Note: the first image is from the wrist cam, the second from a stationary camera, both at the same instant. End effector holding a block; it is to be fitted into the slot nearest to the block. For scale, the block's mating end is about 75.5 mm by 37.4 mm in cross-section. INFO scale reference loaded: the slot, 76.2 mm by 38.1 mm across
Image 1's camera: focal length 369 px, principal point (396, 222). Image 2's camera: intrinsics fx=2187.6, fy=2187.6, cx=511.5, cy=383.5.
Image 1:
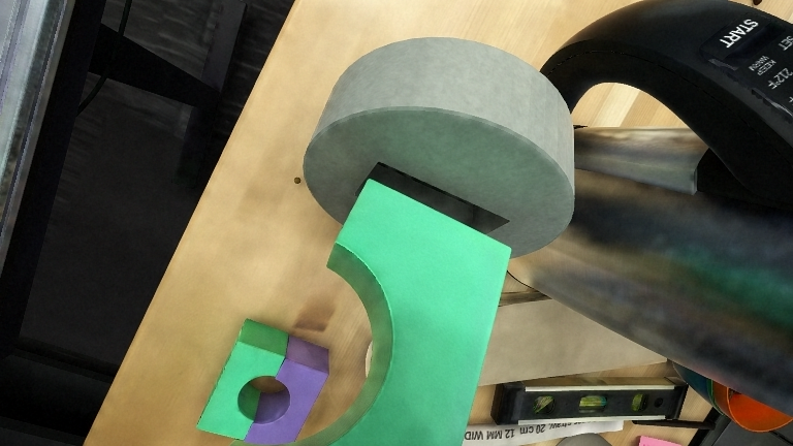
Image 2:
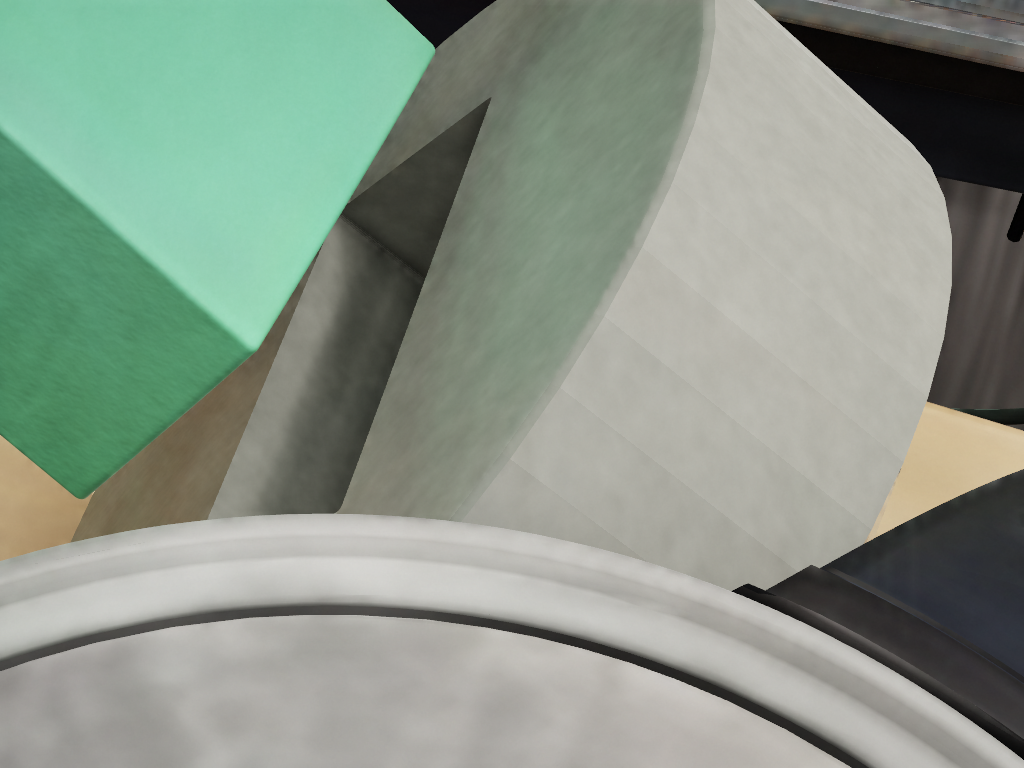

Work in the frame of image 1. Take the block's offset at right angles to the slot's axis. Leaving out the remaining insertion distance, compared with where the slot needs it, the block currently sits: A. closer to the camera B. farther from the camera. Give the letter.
A
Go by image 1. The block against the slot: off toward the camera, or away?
toward the camera
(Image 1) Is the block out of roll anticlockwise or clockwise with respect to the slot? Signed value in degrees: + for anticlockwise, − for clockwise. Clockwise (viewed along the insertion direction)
8
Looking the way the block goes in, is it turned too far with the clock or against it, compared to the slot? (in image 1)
Against it
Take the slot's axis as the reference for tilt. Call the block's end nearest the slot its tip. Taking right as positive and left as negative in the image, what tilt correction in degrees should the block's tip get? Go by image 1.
-9°
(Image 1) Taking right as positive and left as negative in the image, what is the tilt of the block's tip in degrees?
9°
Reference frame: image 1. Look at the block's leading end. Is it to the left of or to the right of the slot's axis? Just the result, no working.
right
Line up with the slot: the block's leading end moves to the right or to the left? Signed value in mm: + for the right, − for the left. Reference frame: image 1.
-1.3
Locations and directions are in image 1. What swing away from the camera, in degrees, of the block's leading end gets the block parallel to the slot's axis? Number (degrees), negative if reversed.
-1
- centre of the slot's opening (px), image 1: (429, 207)
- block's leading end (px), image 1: (428, 227)
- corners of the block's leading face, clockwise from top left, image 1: (368, 175), (512, 247), (476, 269), (355, 210)
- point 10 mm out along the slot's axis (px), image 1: (426, 223)
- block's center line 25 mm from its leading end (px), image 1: (411, 270)
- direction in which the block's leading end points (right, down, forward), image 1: [0.36, -0.81, 0.47]
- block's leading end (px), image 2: (273, 263)
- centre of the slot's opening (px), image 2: (337, 342)
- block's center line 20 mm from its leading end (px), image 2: (157, 159)
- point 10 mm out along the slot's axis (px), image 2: (279, 299)
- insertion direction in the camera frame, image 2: [0.74, 0.57, 0.37]
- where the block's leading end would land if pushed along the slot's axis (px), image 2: (358, 326)
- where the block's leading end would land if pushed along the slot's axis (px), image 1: (433, 204)
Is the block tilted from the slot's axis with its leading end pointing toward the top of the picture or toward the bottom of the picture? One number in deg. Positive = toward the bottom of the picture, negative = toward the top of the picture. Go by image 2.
5
